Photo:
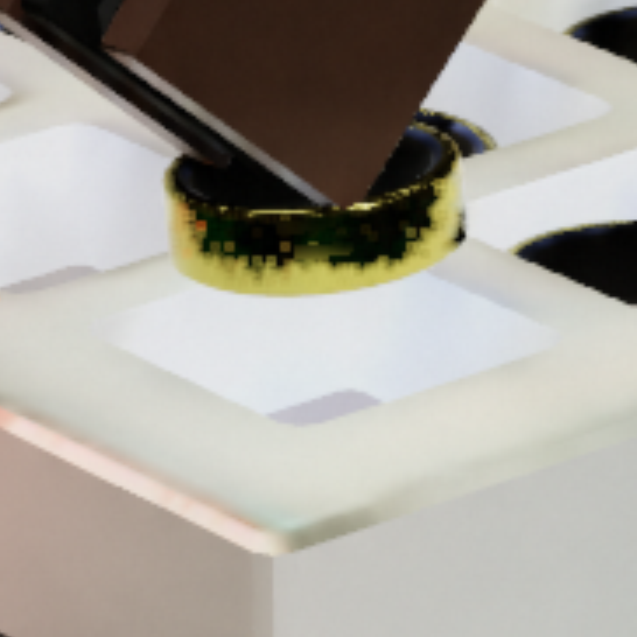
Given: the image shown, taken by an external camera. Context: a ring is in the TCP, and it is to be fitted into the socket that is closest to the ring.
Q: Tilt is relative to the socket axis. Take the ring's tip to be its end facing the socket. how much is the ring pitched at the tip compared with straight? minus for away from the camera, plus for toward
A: +2°
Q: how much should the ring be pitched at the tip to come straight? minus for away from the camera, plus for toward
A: -2°
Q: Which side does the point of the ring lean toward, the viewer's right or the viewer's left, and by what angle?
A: The viewer's right, 4°
